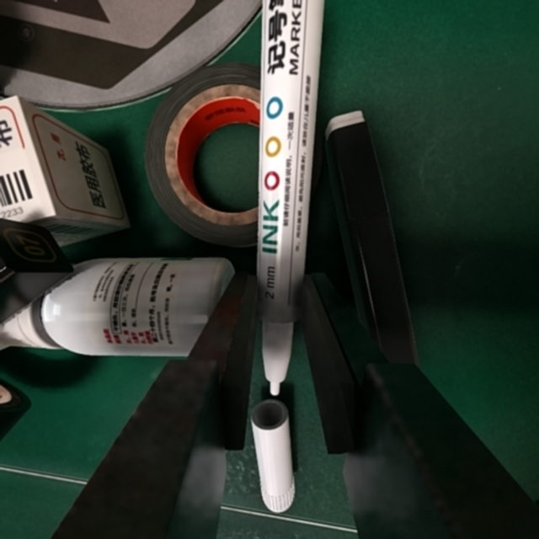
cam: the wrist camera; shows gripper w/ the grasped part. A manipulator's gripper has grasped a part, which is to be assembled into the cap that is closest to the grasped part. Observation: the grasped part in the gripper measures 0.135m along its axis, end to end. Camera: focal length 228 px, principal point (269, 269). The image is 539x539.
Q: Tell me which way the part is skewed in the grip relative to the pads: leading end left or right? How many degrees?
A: Left, 1°
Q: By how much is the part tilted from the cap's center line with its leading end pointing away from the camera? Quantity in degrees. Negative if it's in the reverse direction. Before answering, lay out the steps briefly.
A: If it were straight, the part would be seen about 48° from end-on
It's seen about 47° from end-on
Its tail end leans 48 - 47 = 1° closer to the camera, so its leading end points farther from the camera
Answer: +1
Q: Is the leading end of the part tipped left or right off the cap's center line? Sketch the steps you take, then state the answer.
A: Leading end at (274, 394)
50 mm back along its center line: (281, 261)
If it were straight, that would be at (260, 261)
The difference has a component of 19.8 px right
At about 3.17 px/mm, that's 19.8 / 3.17 = 6.2 mm
Its tail end leans asin(6.2 / 50) = 7° that way, so its leading end points left
Answer: Left
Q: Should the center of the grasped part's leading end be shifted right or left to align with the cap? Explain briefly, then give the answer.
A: Leading end at (274, 394), cap at (269, 413)
Gap along the axis ≈ 12.0 mm
Pushed straight in, it lands at (277, 421)
Its miss has a component of 7.1 px right
Scale that way ≈ 2.59 px/mm
Offset = 7.1 / 2.59 = 2.7 mm
Answer: Left
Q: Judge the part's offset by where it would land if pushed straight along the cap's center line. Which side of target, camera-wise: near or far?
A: Near.
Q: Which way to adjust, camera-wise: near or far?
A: Far.
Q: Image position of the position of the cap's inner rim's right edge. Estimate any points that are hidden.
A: (283, 411)
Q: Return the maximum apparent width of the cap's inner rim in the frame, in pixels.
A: 28 px
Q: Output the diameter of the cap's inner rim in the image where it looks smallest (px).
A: 24 px
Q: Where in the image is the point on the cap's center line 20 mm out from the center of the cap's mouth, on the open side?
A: (264, 369)
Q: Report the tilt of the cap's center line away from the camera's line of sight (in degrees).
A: 45°
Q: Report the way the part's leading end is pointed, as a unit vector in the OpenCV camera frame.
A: [-0.03, 0.97, 0.25]
